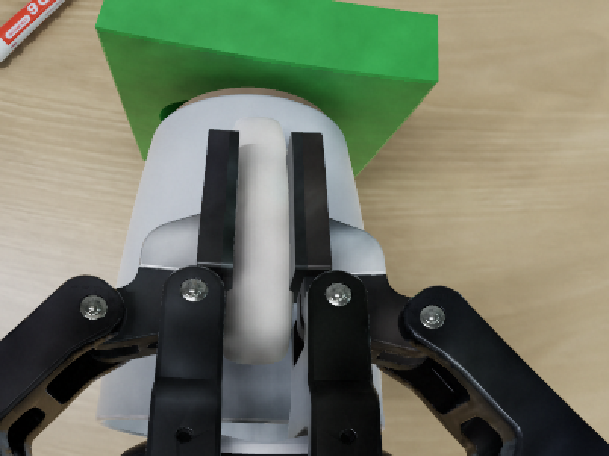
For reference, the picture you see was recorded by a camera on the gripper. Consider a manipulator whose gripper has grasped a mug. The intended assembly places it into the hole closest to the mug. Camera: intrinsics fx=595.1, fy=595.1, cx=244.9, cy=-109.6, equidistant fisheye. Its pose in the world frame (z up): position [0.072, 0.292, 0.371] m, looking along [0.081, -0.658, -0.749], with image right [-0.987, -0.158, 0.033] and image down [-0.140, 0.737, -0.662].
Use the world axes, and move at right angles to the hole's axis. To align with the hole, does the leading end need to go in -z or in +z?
-z
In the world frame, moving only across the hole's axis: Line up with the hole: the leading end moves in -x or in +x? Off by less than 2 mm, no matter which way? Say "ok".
+x
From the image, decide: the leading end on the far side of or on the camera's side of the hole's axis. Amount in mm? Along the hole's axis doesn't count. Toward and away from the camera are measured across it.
Unclear from this view: somewhere between 36.0 mm to the camera's side and 25.0 mm to the camera's side. A closer look or another angle would help.
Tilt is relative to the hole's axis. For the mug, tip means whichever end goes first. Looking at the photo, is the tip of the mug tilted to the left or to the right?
To the left.
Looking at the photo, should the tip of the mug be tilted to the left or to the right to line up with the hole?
To the right.
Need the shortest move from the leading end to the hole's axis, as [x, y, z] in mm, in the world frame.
[2.6, 0.0, -31.3]
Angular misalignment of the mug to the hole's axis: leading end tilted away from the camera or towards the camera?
Away
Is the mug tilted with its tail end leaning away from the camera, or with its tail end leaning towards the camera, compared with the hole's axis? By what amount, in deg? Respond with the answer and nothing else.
Towards, 16.8 degrees
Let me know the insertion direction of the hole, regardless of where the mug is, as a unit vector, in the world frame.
[0.00, -1.00, 0.00]
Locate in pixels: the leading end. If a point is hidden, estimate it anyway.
[249, 138]
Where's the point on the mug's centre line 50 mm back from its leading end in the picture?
[246, 245]
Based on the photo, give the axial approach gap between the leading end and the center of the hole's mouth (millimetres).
12.2 mm
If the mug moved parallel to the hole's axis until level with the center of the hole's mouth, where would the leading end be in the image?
[254, 112]
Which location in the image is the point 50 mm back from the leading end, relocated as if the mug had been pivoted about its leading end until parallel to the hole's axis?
[229, 253]
